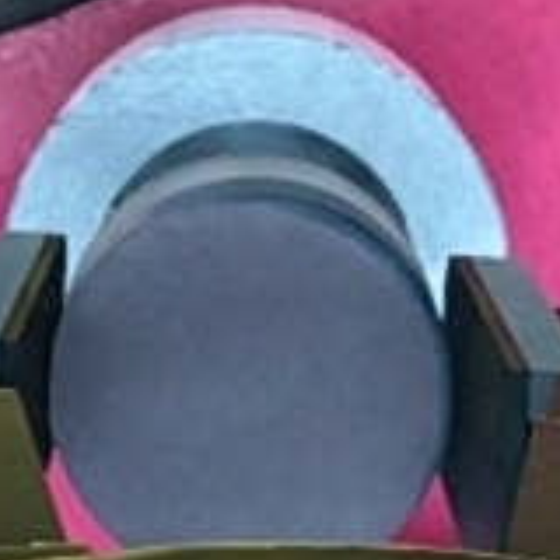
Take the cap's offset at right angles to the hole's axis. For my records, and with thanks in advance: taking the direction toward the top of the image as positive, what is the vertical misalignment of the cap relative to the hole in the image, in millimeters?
+2.6 mm
